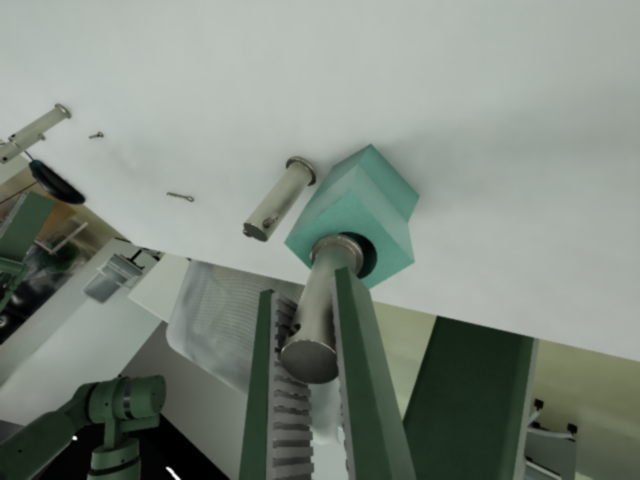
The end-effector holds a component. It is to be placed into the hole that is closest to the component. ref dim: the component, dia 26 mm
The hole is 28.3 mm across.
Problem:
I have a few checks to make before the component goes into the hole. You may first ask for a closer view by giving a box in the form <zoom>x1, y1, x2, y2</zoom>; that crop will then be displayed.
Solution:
<zoom>240, 170, 480, 410</zoom>
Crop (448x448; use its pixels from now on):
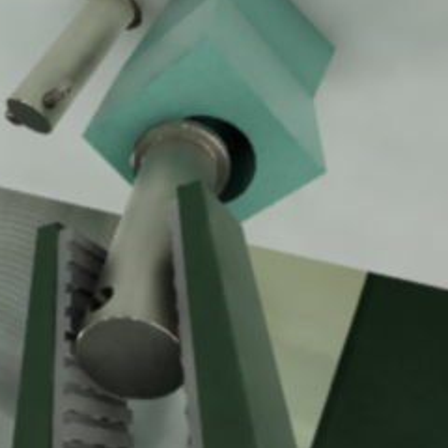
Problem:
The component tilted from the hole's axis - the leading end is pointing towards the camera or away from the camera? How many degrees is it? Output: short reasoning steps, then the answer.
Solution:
If it were straight, the component would be seen about 32° from end-on
It's seen about 31° from end-on
Its back end leans 32 - 31 = 1° towards the camera, so its leading end points away from the camera
Answer: away, 1 degree
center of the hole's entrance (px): [202, 162]
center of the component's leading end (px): [181, 161]
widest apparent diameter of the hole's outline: 106 px
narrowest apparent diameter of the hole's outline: 90 px
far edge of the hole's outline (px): [193, 205]
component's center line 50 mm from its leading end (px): [147, 294]
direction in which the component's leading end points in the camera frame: [0.17, -0.45, 0.87]
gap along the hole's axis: 1.9 mm
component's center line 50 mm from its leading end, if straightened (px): [148, 296]
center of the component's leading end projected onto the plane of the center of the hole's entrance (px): [181, 158]
